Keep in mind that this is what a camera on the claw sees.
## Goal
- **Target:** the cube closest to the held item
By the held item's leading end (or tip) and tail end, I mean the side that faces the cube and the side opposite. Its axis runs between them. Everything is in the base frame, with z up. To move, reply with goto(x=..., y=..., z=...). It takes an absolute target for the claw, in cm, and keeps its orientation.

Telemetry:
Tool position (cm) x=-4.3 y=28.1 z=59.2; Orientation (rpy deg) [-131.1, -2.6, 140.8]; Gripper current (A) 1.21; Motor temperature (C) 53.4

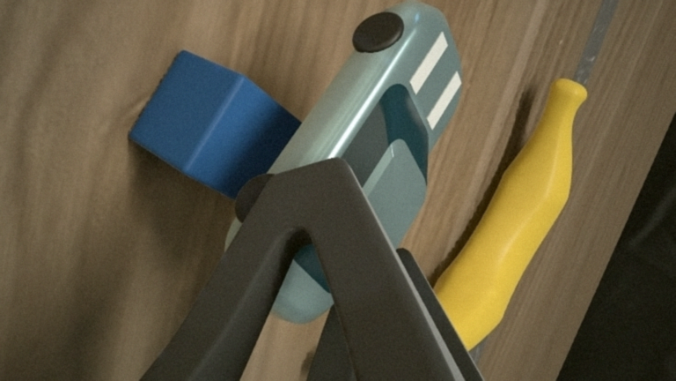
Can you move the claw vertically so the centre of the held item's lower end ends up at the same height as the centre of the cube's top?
goto(x=-4.3, y=28.1, z=57.2)
